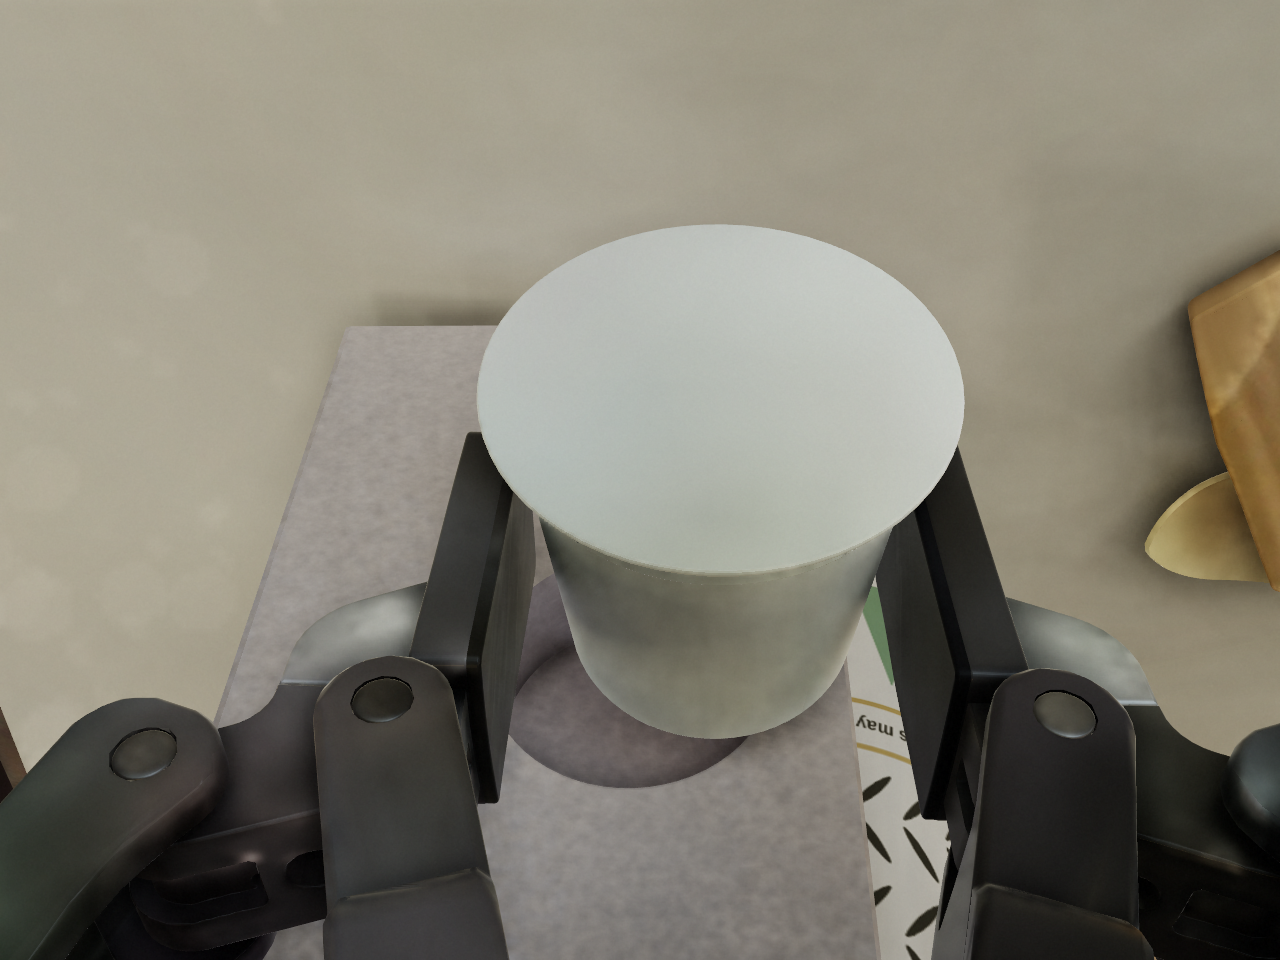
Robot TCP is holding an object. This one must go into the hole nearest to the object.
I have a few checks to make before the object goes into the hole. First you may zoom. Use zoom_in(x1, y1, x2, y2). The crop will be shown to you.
zoom_in(340, 170, 1130, 960)
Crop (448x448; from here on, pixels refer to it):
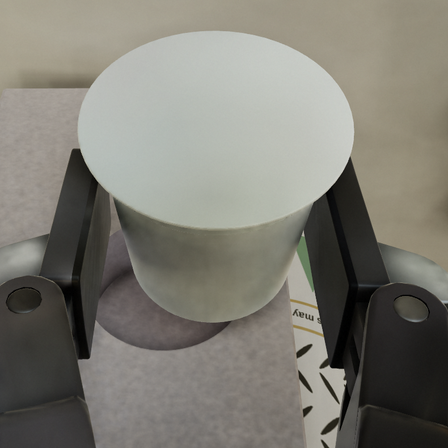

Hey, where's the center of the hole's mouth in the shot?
[165, 278]

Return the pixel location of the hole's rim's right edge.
[246, 276]

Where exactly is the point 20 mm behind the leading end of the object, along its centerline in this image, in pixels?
[211, 198]

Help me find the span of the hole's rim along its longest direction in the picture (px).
163

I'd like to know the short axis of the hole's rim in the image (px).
133

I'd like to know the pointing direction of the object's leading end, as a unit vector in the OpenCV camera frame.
[0.03, 0.64, 0.77]

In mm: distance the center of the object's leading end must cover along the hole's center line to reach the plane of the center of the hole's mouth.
15.2 mm

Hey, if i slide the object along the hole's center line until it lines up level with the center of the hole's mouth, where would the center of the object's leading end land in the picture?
[209, 289]

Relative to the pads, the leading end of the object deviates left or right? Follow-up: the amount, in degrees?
2 degrees right

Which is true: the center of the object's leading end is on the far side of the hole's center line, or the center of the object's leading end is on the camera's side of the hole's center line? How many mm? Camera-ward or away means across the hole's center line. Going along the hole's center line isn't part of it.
3.6 mm to the camera's side

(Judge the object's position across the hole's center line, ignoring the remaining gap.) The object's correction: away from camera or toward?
Away from the camera.

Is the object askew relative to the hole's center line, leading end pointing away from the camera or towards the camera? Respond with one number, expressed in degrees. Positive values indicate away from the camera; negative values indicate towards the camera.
5

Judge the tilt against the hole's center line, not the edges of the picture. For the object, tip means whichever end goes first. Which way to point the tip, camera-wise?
Toward the camera.
